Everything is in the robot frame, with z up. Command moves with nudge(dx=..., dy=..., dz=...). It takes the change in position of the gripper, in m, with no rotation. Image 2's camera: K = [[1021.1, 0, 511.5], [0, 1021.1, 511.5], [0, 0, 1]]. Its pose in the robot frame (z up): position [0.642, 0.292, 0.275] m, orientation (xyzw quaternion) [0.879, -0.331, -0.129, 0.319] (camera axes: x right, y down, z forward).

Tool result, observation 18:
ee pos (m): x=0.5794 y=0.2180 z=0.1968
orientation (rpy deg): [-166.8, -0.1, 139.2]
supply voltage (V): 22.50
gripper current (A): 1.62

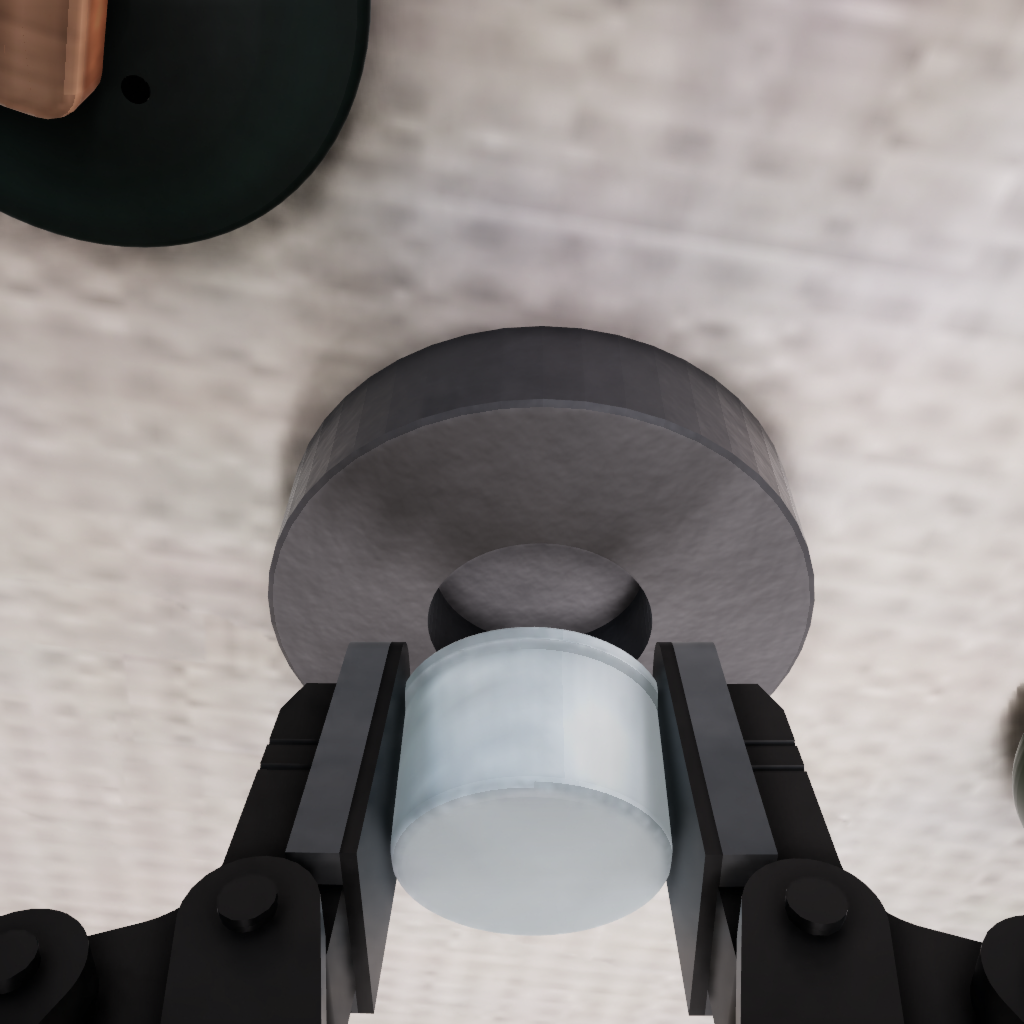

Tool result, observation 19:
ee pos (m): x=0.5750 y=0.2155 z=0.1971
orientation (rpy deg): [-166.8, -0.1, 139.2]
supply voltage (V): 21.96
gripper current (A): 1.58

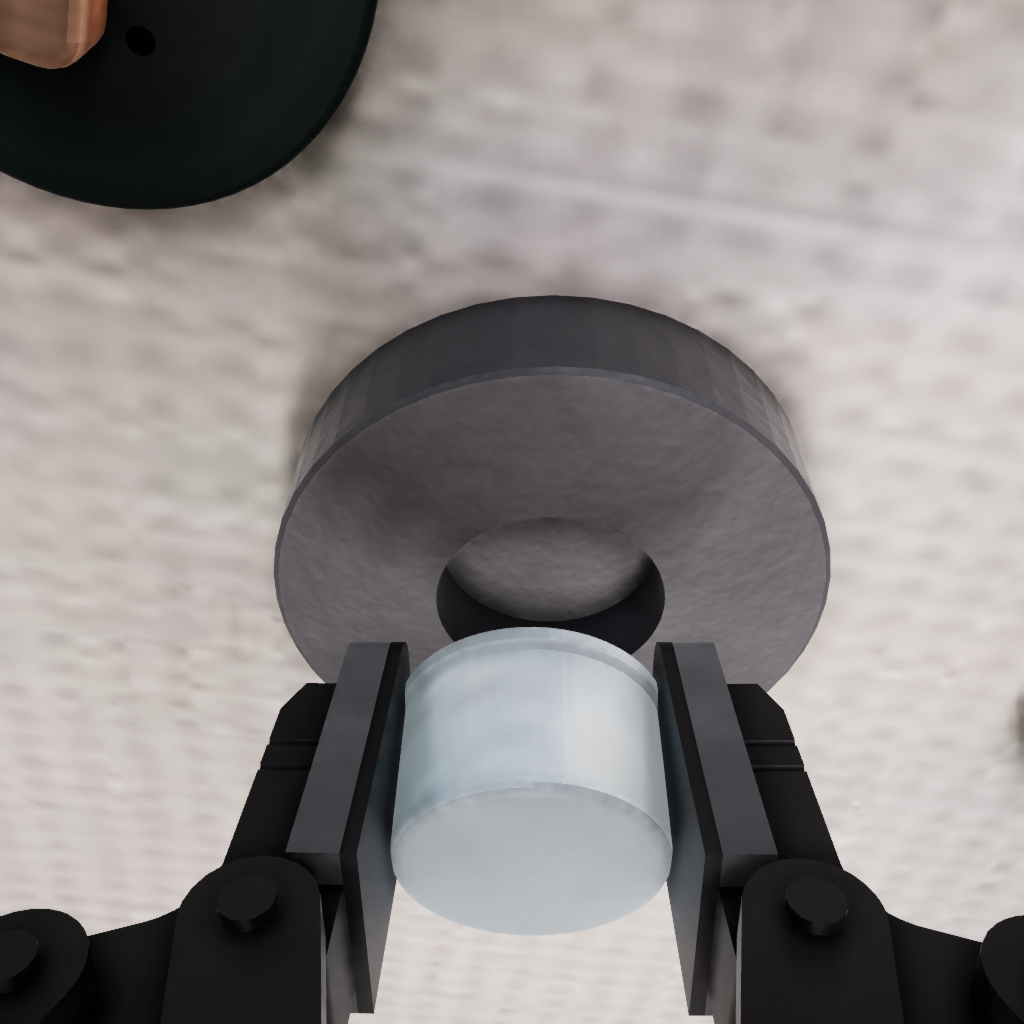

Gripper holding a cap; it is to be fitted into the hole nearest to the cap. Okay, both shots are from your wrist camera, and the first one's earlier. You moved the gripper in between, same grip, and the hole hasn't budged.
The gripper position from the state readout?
x=0.5750 y=0.2155 z=0.1971
